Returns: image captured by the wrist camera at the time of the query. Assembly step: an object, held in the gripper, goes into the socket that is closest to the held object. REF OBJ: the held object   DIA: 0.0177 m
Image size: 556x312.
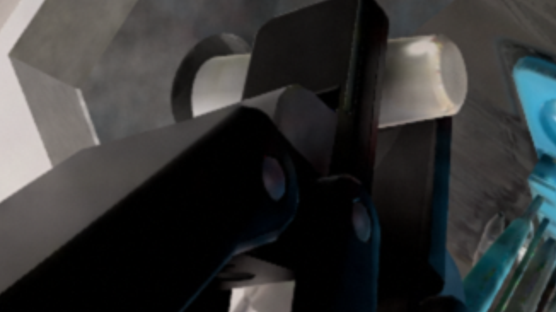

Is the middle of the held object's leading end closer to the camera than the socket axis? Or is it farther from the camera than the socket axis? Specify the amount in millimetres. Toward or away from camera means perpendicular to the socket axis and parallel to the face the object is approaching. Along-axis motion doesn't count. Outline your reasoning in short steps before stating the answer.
Leading end at x=221, y=106, socket at x=216, y=88
Gap along the axis ≈ 4.2 mm
Pushed straight in, it lands at x=206, y=99
Its miss has a component of 4.4 px closer to the camera
Scale that way ≈ 4.0 px/mm
Offset = 4.4 / 4.0 = 1.1 mm
Answer: closer, 1.1 mm
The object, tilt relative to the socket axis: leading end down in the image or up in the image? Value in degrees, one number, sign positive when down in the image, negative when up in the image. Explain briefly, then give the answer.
Leading end at x=221, y=106
30 mm back along its center line: x=368, y=85
If it were straight, that would be at x=342, y=157
The difference has a component of 77.6 px up in the image
At about 6.29 px/mm, that's 77.6 / 6.29 = 12.3 mm
Its rear end leans asin(12.3 / 30) = 24° that way, so its leading end points down in the image
Answer: +24
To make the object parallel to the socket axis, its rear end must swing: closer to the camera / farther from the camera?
closer
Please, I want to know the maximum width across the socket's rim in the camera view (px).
113 px
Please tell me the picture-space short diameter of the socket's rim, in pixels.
83 px
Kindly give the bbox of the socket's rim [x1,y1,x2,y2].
[170, 33, 258, 142]
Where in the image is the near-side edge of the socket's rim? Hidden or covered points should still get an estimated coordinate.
x=176, y=71
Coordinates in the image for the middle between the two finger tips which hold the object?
x=354, y=60
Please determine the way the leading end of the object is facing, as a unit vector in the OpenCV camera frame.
[-0.77, 0.16, 0.62]
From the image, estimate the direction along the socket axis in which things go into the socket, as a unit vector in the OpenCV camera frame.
[-0.60, -0.21, 0.77]
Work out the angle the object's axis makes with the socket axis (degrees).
25°
